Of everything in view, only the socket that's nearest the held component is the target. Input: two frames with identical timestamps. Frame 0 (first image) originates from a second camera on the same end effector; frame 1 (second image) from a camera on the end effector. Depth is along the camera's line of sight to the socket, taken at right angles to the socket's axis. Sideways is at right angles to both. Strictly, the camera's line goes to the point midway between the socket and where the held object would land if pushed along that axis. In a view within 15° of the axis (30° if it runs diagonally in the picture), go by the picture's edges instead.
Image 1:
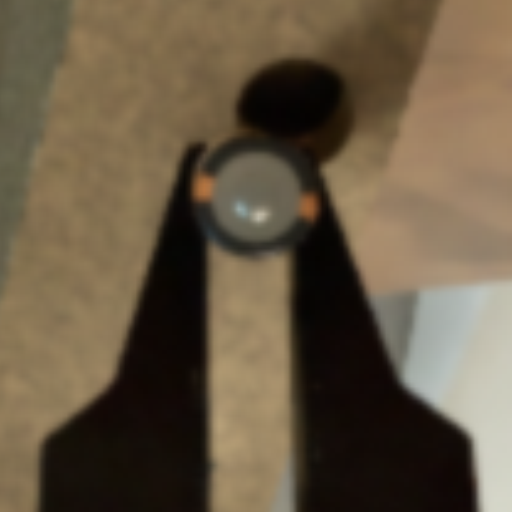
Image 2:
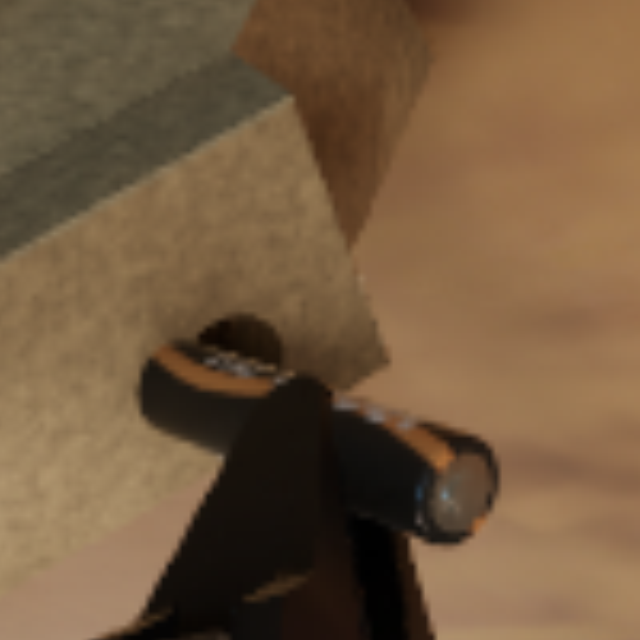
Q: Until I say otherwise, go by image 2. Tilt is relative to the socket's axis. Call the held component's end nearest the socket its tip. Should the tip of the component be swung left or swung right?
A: It should be swung right.

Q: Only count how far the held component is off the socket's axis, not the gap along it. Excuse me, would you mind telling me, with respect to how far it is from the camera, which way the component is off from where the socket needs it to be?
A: Too near the camera

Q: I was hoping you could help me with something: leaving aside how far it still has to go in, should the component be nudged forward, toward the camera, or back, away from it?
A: back

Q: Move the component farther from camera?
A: Yes

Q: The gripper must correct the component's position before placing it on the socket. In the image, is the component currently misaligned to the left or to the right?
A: To the left

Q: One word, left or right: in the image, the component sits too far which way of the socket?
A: left

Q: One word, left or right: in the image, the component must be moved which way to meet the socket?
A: right
